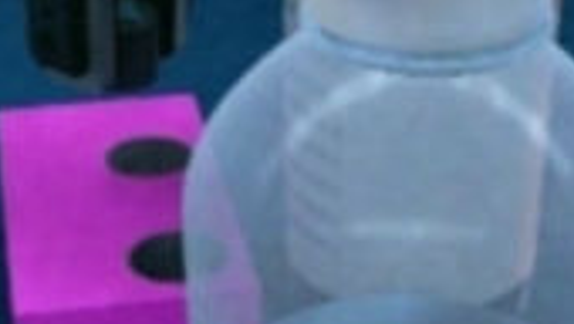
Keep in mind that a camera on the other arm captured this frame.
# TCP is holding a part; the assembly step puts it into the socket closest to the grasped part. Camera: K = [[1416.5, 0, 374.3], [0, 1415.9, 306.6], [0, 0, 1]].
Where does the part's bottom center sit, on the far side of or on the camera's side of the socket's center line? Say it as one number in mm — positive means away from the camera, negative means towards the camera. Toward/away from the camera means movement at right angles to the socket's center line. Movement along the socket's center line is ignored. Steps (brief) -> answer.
Bottom at (116, 73), socket at (149, 156)
Gap along the axis ≈ 24.0 mm
Pushed straight in, it lands at (123, 153)
Its miss has a component of 4.5 px away from the camera
Scale that way ≈ 1.67 px/mm
Offset = 4.5 / 1.67 = 2.7 mm
Answer: 2.7
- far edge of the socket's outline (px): (148, 137)
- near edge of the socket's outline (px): (151, 176)
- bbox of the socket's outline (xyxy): [107, 137, 191, 176]
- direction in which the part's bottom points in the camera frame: [-0.09, 0.81, 0.58]
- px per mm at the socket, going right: 3.7
